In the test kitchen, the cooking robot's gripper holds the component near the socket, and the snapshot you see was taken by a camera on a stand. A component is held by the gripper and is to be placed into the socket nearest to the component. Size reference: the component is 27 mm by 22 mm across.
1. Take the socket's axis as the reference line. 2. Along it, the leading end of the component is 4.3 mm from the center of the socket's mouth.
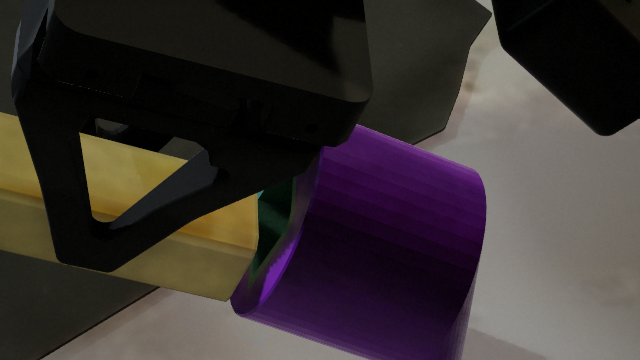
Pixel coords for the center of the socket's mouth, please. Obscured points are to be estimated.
(273, 210)
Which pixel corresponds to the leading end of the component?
(243, 236)
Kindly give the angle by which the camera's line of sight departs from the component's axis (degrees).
74°
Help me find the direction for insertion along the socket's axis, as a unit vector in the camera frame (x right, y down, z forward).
[0.90, 0.33, 0.29]
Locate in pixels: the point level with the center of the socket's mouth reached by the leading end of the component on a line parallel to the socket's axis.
(258, 242)
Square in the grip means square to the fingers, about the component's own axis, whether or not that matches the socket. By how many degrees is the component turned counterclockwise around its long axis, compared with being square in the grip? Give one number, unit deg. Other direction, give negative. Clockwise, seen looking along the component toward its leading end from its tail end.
-1
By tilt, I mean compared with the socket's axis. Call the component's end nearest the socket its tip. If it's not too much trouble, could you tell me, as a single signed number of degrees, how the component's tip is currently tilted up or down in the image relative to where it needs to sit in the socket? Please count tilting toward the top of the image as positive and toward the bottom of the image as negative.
+5°
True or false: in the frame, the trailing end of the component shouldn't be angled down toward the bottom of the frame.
True
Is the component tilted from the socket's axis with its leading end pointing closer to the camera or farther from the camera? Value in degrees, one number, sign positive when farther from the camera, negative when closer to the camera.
+1
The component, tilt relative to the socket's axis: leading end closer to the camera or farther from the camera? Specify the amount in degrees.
farther, 1°
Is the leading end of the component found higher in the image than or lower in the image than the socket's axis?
lower
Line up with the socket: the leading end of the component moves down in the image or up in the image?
up
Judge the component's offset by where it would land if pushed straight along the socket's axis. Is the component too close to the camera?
No.
